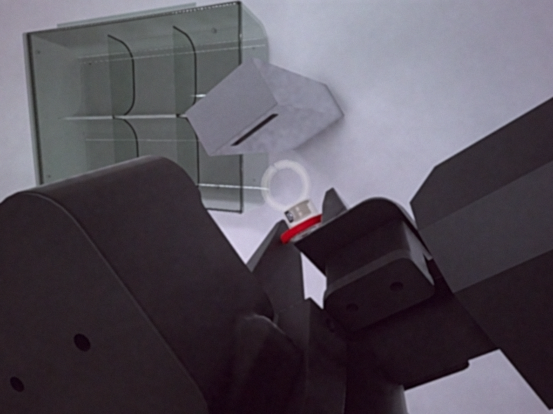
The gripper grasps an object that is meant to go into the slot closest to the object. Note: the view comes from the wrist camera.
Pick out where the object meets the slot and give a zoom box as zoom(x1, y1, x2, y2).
zoom(170, 80, 350, 260)
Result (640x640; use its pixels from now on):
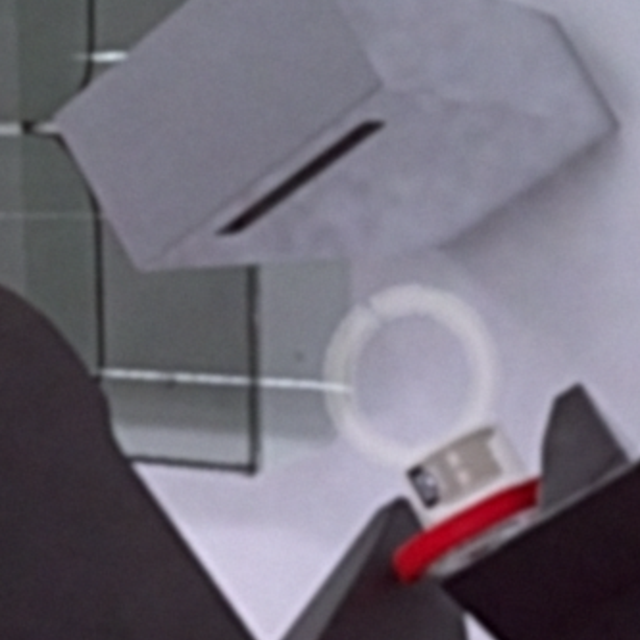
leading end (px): [368, 301]
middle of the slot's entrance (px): [298, 180]
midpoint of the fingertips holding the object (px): [499, 479]
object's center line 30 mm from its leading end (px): [483, 508]
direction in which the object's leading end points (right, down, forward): [-0.47, -0.86, 0.20]
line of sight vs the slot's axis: 74°
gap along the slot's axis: 18 mm
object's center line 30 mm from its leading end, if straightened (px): [487, 508]
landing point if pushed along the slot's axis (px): [298, 179]

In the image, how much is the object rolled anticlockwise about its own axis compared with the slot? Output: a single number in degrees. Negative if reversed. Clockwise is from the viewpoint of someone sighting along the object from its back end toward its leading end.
-6

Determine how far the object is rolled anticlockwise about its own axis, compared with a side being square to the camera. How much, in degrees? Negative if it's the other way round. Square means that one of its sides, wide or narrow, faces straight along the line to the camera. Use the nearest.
18

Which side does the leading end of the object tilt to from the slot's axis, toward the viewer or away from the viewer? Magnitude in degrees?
away, 7°

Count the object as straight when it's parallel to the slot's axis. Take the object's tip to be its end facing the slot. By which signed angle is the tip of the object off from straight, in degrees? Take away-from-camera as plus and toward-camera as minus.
+7°

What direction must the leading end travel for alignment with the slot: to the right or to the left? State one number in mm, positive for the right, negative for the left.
0

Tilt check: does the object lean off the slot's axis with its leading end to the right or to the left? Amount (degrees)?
right, 1°

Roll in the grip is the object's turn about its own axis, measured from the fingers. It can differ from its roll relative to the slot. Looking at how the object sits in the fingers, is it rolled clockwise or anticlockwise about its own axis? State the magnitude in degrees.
clockwise, 5°
